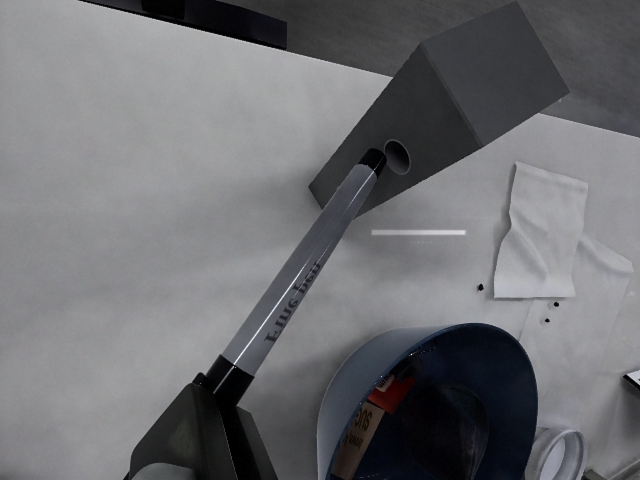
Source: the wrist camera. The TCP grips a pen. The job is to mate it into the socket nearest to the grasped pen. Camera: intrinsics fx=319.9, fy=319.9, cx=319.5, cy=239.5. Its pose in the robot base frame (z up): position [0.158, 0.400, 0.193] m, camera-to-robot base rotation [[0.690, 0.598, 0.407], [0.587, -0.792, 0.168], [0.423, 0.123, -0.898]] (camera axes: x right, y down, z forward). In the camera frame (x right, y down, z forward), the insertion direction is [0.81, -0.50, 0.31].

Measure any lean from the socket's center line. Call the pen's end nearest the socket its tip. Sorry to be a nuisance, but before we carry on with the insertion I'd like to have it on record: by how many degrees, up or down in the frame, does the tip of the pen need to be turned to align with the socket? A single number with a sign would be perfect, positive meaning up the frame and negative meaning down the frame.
-22°
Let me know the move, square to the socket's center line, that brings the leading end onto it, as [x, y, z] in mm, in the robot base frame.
[2.7, -1.2, 5.1]
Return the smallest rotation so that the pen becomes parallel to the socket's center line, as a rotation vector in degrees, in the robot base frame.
[10, -4, -20]
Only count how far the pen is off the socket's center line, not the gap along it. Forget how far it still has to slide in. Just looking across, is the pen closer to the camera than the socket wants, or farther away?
farther away
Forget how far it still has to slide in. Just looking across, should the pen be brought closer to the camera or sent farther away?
closer
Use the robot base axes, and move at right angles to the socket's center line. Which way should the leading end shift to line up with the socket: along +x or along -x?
+x
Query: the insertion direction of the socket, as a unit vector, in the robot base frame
[0.39, 0.92, 0.00]
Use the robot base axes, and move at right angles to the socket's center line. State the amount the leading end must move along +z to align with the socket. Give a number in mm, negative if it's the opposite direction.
5.1
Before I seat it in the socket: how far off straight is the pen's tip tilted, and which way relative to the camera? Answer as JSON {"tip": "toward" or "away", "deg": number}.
{"tip": "away", "deg": 7}
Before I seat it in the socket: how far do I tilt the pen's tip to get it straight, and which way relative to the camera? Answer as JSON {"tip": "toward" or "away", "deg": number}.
{"tip": "toward", "deg": 7}
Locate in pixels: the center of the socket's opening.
(396, 157)
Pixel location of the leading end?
(376, 156)
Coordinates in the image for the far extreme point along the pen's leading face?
(370, 160)
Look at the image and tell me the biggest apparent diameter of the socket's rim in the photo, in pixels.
35 px
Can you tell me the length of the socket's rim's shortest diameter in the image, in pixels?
22 px
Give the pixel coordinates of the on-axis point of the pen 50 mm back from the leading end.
(305, 262)
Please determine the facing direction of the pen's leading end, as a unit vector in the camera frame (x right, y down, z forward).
[0.52, -0.78, 0.35]
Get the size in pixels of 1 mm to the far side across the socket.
1.7
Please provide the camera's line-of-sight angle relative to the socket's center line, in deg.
53°
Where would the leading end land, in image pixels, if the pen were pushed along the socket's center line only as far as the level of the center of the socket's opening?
(385, 151)
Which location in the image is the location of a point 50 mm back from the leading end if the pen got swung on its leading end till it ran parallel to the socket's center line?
(262, 219)
